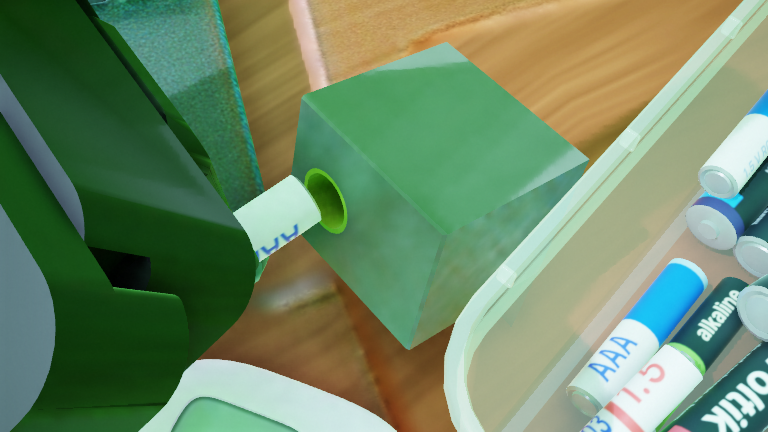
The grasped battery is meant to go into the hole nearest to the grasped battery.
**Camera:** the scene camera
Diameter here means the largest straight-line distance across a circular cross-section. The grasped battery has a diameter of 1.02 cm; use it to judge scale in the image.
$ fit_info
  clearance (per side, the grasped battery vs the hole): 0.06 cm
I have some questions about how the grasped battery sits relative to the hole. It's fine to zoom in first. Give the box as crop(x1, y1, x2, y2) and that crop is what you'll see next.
crop(220, 90, 380, 250)
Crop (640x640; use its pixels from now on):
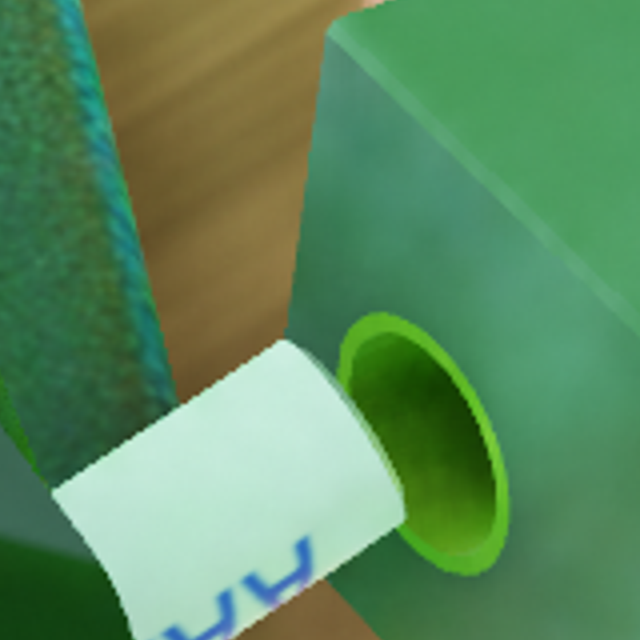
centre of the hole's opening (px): (421, 445)
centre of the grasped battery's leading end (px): (351, 425)
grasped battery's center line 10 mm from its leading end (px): (174, 543)
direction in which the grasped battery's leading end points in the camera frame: [0.80, -0.55, 0.22]
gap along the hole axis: 3.6 mm
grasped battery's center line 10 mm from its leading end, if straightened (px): (175, 504)
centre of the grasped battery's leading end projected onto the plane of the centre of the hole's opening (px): (411, 399)

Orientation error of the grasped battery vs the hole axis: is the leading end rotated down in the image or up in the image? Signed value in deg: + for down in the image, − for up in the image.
-9

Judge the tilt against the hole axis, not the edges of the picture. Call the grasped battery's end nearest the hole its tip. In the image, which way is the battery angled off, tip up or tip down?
Tip up

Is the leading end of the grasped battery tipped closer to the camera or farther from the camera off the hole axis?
closer

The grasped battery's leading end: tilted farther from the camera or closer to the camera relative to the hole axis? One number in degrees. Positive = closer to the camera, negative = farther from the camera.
+19

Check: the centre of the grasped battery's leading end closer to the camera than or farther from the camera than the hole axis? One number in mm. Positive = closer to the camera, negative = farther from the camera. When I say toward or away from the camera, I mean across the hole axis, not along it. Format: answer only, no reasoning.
+0.9

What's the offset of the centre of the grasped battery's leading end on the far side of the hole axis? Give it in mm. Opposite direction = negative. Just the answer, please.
-0.9
